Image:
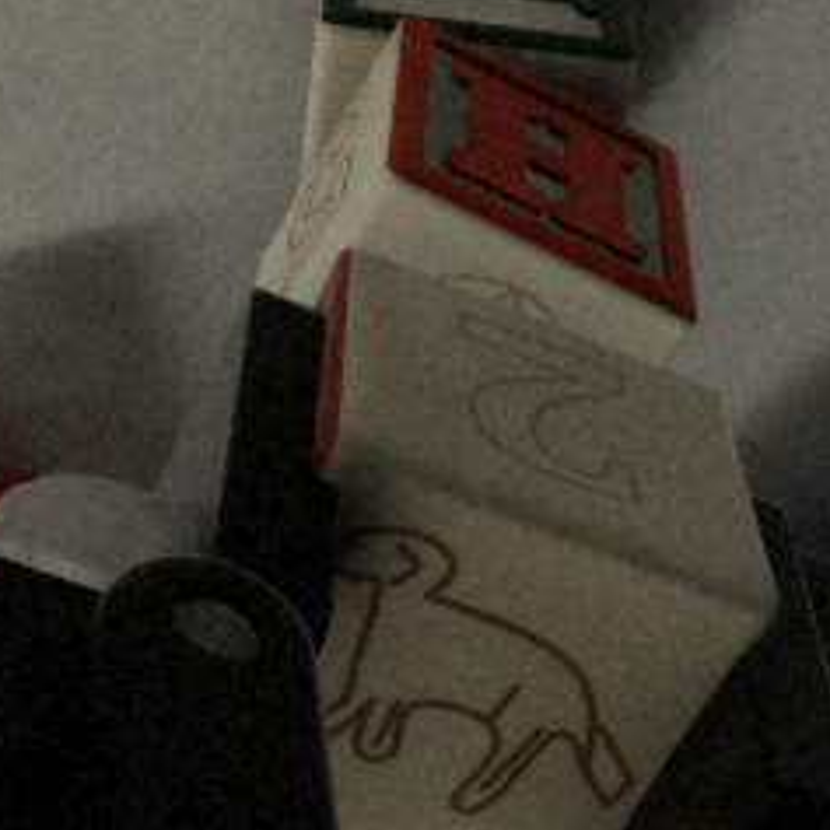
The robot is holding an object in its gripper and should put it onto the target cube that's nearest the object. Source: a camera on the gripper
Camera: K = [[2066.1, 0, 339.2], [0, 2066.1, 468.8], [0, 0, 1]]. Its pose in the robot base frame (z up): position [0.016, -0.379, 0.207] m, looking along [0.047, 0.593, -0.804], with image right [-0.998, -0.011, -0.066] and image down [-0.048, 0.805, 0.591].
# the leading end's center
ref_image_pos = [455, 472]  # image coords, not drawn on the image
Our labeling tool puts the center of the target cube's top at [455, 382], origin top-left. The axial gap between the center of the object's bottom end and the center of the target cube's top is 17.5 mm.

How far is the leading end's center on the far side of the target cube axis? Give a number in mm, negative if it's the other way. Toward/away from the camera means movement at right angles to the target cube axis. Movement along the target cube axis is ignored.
-3
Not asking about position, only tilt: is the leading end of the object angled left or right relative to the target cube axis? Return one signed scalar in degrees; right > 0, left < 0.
-2.6
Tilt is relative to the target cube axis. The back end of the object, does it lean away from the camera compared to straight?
No
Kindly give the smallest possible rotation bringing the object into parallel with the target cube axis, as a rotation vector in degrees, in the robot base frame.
[-7, 3, 0]
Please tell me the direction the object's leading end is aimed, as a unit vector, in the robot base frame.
[0.04, 0.13, -0.99]
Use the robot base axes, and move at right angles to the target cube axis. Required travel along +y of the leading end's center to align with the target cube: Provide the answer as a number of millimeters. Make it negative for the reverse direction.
3
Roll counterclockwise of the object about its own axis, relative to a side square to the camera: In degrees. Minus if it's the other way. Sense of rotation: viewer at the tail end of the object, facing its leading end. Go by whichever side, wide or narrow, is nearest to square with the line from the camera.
-27.1
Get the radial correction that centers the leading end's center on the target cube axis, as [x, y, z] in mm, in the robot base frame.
[0.2, 3.4, 0.0]
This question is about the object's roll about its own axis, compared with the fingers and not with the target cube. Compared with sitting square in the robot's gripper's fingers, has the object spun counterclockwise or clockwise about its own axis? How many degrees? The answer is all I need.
1.3 deg counterclockwise
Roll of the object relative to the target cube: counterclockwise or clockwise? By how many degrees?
5.2 deg counterclockwise
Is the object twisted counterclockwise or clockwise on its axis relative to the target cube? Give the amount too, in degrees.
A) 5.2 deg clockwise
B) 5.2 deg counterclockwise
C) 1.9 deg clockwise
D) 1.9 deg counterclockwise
B
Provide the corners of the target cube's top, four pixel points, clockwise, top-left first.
[387, 163], [706, 322], [515, 574], [219, 439]
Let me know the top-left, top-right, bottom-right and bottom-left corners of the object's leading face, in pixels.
[343, 234], [725, 385], [555, 684], [199, 556]
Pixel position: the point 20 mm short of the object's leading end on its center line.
[463, 614]
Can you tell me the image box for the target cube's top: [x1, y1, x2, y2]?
[219, 163, 706, 574]
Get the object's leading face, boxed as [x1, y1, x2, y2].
[199, 234, 725, 684]
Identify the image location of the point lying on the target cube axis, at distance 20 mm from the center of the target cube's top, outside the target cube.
[450, 527]
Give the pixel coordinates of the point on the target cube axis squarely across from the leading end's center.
[451, 508]
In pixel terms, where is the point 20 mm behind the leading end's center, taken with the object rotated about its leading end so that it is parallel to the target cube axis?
[449, 644]
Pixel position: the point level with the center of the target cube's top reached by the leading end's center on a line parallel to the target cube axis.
[460, 348]
